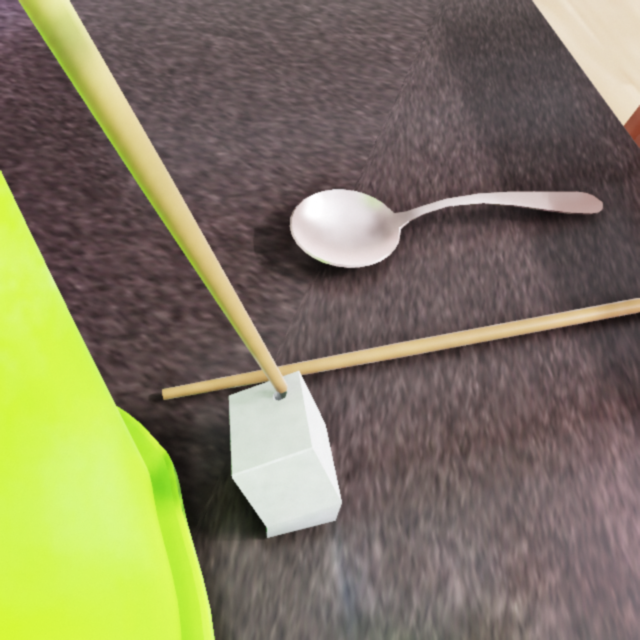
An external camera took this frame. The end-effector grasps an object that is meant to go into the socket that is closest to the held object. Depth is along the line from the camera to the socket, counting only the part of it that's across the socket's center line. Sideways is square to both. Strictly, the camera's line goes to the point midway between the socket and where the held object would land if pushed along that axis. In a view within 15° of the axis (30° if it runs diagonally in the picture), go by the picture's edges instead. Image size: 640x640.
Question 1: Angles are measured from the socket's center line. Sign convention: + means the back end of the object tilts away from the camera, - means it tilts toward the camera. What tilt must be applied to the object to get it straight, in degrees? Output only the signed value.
+19
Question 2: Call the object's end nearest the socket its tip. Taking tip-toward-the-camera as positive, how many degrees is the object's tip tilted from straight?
-19 degrees
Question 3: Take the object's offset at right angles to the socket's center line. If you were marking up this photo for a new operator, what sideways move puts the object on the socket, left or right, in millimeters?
Left, 2 mm
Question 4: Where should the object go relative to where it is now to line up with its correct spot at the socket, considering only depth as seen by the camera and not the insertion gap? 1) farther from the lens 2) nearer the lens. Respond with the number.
2
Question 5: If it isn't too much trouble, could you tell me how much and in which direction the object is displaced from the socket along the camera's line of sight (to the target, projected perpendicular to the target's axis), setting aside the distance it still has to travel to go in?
1 mm away from the camera
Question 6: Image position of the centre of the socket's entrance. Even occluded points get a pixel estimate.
(279, 394)
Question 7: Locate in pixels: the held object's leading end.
(281, 387)
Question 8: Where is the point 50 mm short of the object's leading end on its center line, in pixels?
(236, 314)
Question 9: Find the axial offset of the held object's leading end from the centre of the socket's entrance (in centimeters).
0.2 cm
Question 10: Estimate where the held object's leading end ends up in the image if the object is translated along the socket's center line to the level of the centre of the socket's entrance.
(283, 390)
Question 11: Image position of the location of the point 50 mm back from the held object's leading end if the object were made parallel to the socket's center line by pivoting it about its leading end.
(223, 278)
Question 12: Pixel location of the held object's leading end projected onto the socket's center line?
(278, 391)
